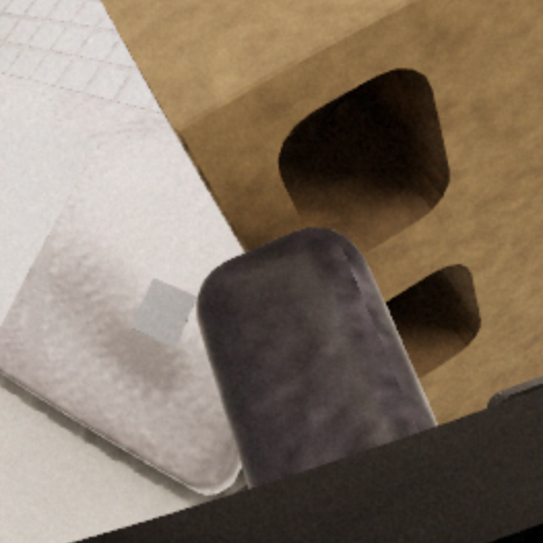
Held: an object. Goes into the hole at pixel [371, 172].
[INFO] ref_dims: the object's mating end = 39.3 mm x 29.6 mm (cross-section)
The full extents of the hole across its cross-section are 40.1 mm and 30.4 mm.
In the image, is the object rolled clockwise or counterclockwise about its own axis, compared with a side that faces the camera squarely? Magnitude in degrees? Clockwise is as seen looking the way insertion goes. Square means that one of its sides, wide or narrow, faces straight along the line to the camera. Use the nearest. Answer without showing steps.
7.3° counterclockwise
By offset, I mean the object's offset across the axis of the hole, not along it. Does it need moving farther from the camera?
No.
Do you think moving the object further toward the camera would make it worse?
No
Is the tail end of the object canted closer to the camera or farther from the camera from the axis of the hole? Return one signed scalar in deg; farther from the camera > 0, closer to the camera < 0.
6.3
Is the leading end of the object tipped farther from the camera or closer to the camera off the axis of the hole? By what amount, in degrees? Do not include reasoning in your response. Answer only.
6.3° closer
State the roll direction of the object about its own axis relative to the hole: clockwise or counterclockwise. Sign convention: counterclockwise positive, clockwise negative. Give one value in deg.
2.1
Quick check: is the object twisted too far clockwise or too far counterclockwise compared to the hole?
counterclockwise
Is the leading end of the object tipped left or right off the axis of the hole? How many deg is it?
12.2° right
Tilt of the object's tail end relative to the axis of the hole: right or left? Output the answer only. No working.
Left
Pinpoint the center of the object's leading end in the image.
(284, 278)
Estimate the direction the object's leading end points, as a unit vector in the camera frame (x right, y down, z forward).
[-0.37, -0.82, 0.44]
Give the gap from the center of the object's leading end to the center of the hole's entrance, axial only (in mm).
5
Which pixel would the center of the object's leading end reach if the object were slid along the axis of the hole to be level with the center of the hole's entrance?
(273, 260)
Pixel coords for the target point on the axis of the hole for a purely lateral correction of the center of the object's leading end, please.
(384, 188)
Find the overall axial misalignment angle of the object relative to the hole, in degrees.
13.7
